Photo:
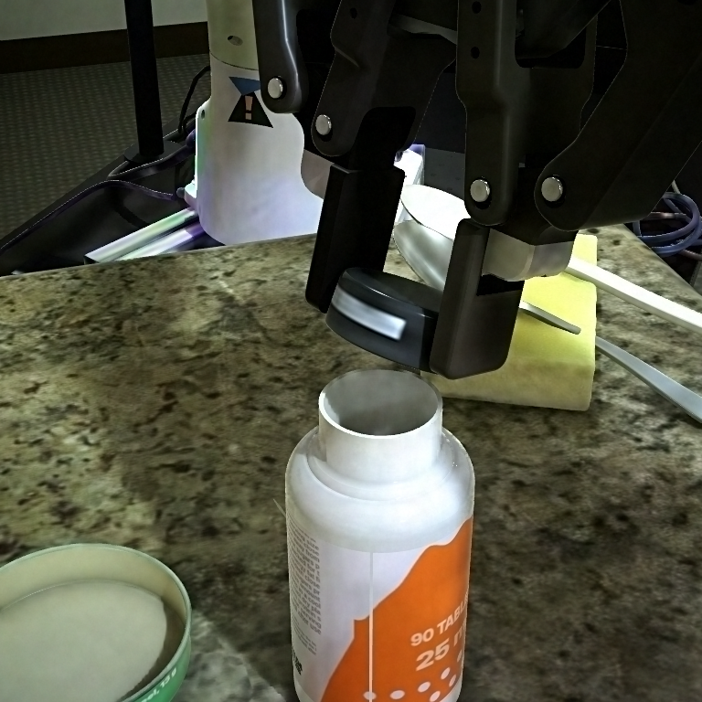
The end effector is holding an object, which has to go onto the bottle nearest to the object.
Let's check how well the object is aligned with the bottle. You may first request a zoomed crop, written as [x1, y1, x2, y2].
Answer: [220, 220, 540, 540]
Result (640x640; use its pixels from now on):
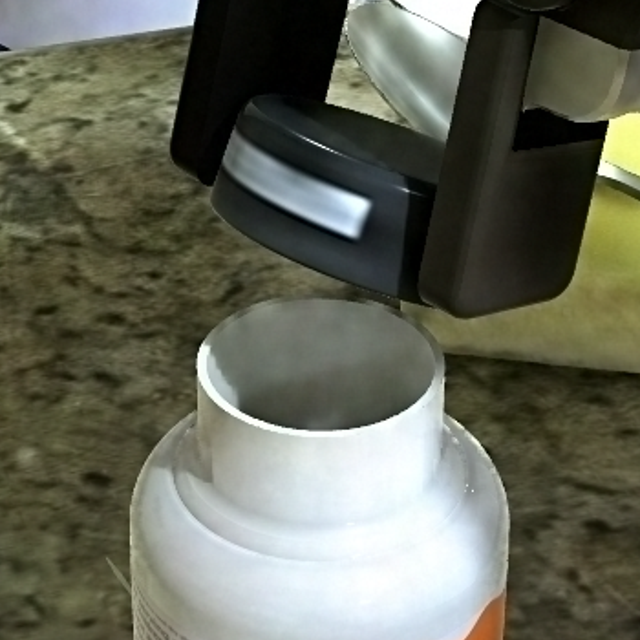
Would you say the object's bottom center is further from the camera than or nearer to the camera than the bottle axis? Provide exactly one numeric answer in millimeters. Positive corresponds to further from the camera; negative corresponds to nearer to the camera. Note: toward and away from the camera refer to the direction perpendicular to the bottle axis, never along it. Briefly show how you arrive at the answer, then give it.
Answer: Bottom at [359, 252], bottle at [320, 362]
Gap along the axis ≈ 13.7 mm
Pushed straight on, it lands at [357, 342]
Its miss has a component of 20.8 px further from the camera
Scale that way ≈ 4.47 px/mm
Offset = 20.8 / 4.47 = 4.7 mm
Final answer: 4.7
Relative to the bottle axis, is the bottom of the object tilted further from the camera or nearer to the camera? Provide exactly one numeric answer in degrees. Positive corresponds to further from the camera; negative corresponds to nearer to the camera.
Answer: -20
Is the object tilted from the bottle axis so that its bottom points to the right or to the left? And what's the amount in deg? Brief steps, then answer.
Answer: Bottom at [359, 252]
10 mm back along its center line: [386, 178]
If it were straight, that would be at [360, 184]
The difference has a component of 25.5 px to the right
At about 8.06 px/mm, that's 25.5 / 8.06 = 3.2 mm
Its rear end leans asin(3.2 / 10) = 19° that way, so its bottom points to the left
Final answer: left, 19 deg
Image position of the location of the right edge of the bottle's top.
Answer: [446, 364]
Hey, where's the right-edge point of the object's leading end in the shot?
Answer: [510, 304]
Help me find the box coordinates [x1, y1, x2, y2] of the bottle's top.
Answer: [198, 294, 445, 436]
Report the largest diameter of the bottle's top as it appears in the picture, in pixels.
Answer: 248 px
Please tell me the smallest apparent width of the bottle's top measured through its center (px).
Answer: 142 px
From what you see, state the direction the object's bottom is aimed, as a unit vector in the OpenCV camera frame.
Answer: [-0.32, 0.92, 0.22]
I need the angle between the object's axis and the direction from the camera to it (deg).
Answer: 78 deg
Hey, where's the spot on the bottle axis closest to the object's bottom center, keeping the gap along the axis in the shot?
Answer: [321, 272]
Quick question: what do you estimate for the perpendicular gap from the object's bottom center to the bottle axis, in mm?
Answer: 6.6 mm
